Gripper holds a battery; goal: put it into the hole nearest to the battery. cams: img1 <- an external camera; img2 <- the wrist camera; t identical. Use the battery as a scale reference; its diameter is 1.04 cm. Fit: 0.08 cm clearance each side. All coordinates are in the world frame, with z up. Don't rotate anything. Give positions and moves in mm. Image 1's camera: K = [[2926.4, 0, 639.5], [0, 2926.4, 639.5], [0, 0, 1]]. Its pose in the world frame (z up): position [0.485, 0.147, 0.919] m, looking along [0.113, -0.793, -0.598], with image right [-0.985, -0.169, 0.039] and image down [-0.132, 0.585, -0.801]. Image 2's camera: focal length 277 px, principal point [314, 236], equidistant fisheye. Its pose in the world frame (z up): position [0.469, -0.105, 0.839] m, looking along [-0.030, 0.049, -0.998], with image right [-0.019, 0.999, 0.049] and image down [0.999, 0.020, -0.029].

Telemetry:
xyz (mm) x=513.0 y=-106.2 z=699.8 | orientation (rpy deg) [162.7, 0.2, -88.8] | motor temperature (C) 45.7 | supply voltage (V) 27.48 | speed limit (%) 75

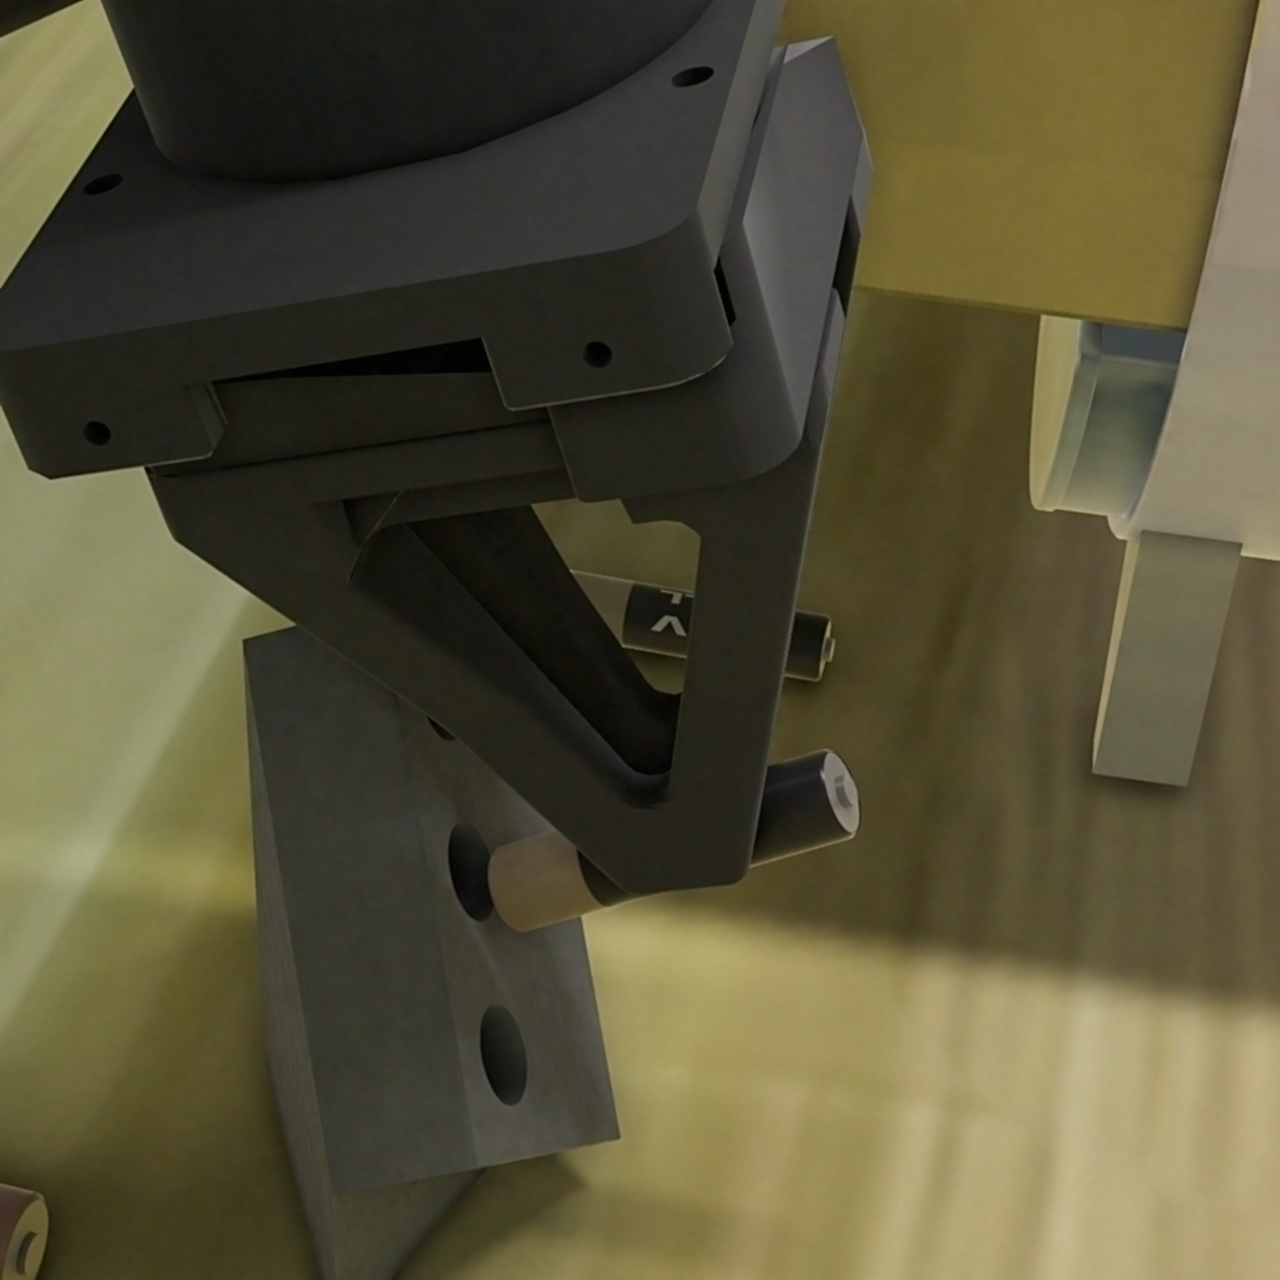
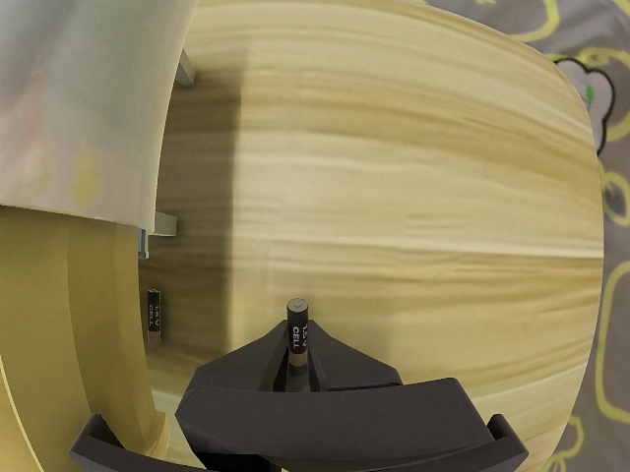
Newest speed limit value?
75%
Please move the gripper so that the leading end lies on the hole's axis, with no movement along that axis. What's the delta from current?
x=1.5 y=-0.2 z=3.2
